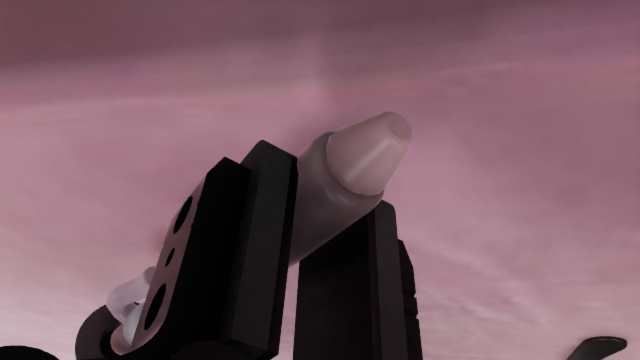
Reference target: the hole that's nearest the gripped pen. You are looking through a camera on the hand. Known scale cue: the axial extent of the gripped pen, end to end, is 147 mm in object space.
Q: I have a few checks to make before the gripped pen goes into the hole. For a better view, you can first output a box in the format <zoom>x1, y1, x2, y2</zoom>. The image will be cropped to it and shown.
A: <zoom>80, 260, 180, 360</zoom>
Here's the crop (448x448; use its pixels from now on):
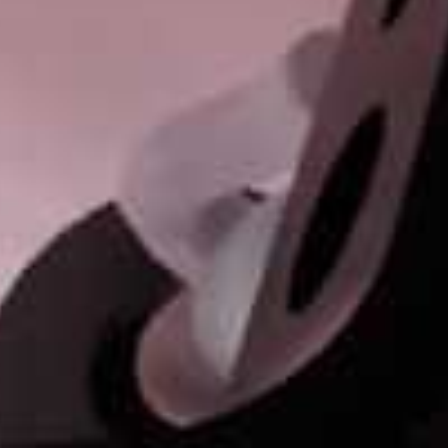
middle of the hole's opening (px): x=187, y=367
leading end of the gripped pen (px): x=202, y=363
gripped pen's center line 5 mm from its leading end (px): x=220, y=350
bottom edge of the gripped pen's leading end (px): x=189, y=434
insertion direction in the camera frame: [-0.36, 0.47, 0.80]
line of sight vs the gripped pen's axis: 18°
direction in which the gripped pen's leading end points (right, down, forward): [-0.55, 0.43, 0.72]
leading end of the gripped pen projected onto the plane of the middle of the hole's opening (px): x=199, y=372
